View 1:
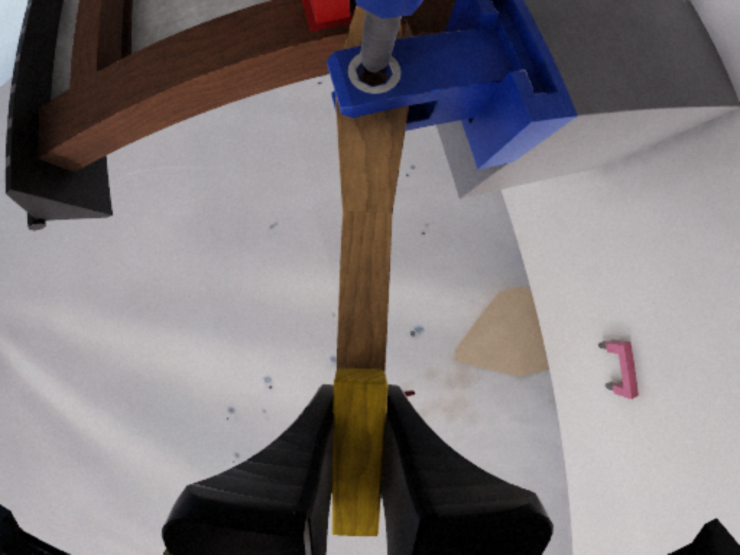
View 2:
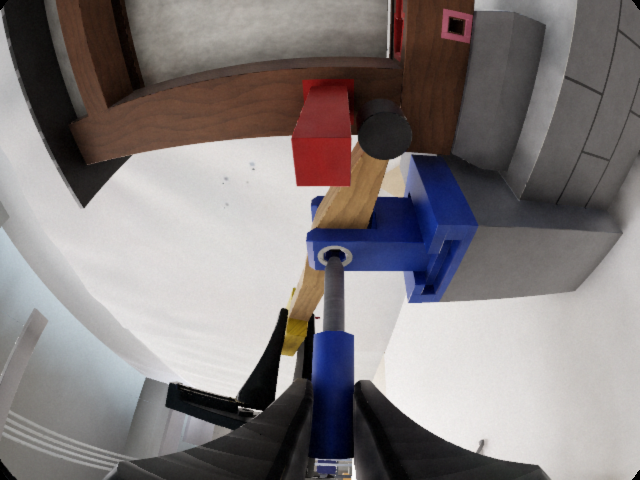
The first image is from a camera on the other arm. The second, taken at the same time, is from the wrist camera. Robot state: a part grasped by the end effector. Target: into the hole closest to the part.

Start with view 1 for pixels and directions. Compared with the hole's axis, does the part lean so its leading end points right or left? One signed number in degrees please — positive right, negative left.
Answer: -1.9
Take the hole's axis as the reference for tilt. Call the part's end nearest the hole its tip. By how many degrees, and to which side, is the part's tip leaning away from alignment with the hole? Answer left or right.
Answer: 1.9 degrees, left
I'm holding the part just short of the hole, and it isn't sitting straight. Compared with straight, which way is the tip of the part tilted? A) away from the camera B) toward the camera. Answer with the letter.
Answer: A
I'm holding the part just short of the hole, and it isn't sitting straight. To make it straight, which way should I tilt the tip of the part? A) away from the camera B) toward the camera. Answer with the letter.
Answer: B
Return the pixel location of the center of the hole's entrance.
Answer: (374, 71)
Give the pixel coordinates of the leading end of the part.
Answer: (373, 66)
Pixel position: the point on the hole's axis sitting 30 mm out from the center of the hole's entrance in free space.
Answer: (382, 4)
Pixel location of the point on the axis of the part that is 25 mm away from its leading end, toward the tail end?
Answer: (383, 16)
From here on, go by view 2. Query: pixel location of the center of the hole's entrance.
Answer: (334, 257)
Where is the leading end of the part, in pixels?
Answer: (334, 259)
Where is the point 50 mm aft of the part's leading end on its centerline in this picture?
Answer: (332, 379)
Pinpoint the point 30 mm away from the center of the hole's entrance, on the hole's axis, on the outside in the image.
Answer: (333, 320)
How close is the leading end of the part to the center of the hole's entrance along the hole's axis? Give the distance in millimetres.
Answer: 2 mm
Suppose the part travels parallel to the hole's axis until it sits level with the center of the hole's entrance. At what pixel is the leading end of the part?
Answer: (334, 255)
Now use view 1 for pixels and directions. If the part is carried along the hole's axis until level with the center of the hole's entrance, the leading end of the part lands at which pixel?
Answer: (373, 69)
